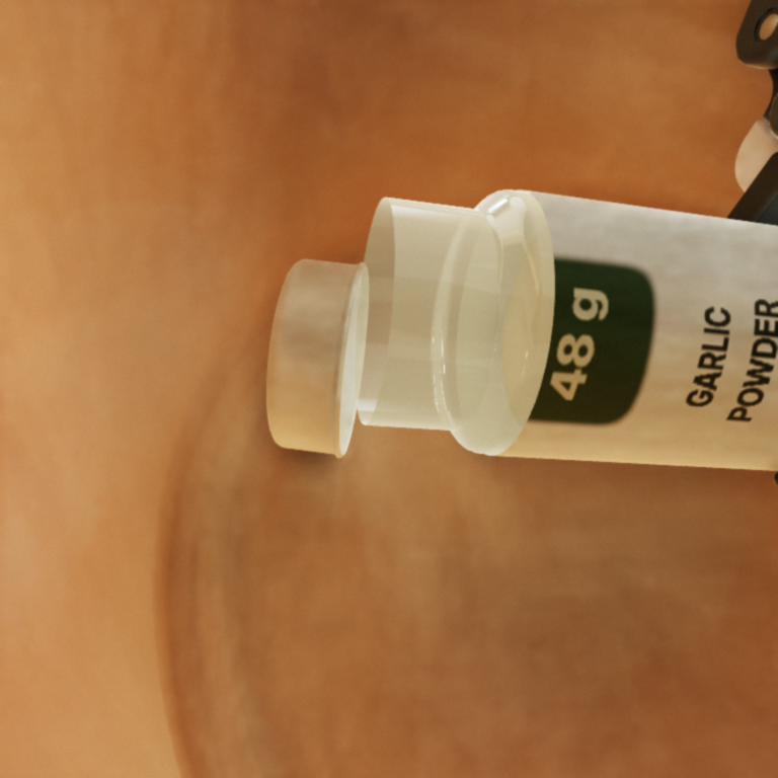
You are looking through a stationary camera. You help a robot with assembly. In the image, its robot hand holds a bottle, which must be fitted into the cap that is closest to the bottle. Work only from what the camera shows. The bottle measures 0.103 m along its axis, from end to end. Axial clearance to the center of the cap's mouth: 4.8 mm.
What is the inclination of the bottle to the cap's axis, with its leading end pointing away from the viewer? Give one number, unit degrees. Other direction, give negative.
-13

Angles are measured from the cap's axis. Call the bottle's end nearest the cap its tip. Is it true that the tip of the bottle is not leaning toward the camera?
No

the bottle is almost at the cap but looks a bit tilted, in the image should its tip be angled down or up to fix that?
its tip should be angled up.

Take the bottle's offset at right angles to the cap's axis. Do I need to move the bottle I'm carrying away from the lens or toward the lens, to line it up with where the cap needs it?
I need to move it away from the lens.

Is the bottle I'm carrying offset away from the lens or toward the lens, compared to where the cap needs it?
It's offset toward the lens.

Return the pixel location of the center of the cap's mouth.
(354, 361)

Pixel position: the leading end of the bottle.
(371, 313)

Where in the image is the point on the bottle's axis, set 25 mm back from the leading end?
(518, 327)

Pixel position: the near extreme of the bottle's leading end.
(392, 308)

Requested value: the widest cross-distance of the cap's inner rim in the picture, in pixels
190

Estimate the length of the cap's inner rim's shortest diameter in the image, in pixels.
20

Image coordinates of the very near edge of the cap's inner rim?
(342, 363)

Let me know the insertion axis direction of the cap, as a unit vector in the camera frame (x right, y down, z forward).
[-0.99, -0.12, 0.04]

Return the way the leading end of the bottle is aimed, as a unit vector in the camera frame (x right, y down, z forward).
[-0.98, -0.07, -0.19]

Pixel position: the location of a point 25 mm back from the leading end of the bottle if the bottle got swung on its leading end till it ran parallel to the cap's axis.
(527, 331)

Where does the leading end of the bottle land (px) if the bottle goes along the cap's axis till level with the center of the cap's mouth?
(342, 309)

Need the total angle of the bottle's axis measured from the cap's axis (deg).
13
